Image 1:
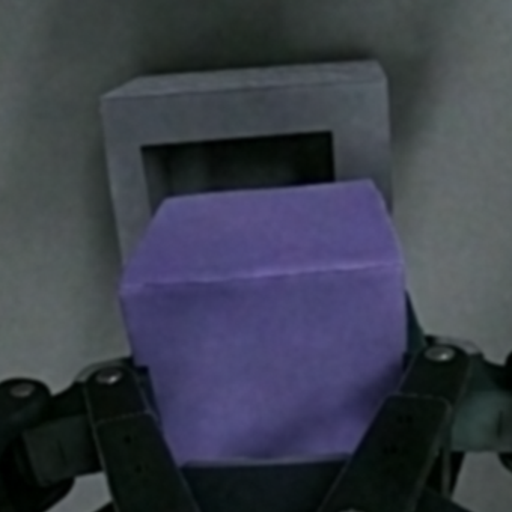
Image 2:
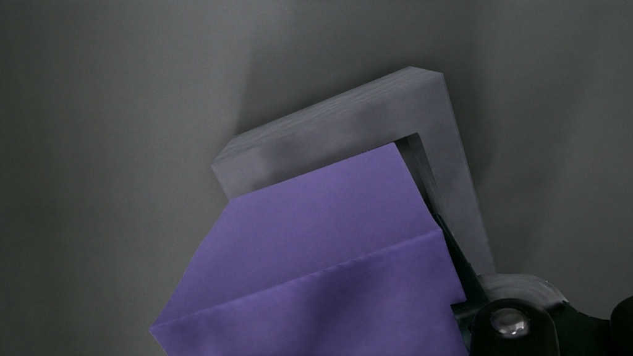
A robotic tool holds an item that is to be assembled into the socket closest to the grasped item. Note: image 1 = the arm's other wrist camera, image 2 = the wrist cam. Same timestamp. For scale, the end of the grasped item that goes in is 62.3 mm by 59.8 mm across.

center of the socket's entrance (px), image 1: (244, 226)
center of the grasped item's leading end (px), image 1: (275, 275)
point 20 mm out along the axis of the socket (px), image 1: (235, 249)
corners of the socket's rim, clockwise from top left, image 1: (140, 142), (332, 130), (342, 301), (163, 306)
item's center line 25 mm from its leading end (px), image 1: (275, 315)
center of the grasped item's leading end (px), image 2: (339, 242)
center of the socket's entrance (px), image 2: (368, 223)
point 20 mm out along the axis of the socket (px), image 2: (376, 247)
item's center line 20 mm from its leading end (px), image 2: (339, 275)
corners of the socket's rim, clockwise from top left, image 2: (271, 187), (422, 130), (461, 258), (325, 304)
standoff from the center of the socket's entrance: 22.4 mm
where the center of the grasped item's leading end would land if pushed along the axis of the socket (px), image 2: (335, 216)
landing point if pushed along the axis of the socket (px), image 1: (280, 247)
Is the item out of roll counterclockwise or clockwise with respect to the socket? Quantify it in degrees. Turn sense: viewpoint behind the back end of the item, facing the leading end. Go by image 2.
0°
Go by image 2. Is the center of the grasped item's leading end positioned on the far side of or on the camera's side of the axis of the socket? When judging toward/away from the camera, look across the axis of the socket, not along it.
camera's side
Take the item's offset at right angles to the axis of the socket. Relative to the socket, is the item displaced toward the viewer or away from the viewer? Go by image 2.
Toward the viewer
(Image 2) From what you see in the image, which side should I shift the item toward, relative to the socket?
The right
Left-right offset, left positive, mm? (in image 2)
12.6 mm
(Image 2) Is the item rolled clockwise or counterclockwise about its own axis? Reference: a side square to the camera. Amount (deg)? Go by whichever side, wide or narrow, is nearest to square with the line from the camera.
21° counterclockwise
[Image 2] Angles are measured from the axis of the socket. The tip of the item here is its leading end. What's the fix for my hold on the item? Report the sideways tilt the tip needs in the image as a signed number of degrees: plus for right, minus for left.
-5°
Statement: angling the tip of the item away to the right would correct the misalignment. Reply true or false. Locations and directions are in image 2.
false
